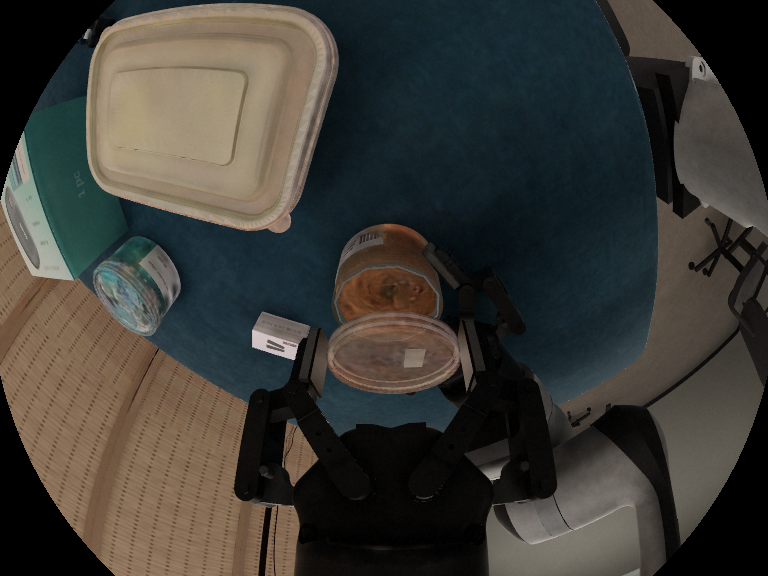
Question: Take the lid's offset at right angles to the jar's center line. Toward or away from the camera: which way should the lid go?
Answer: Toward the camera
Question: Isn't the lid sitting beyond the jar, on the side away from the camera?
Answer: Yes
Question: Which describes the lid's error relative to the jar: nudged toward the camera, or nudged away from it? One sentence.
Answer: It's nudged away from the camera.
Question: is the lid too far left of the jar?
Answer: no
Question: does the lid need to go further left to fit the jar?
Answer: yes
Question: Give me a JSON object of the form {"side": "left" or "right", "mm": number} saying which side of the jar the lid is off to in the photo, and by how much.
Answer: {"side": "right", "mm": 3.8}
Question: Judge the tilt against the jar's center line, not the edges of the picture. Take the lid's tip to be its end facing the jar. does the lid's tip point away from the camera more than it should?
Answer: no
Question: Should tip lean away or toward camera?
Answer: away
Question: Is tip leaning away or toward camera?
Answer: toward
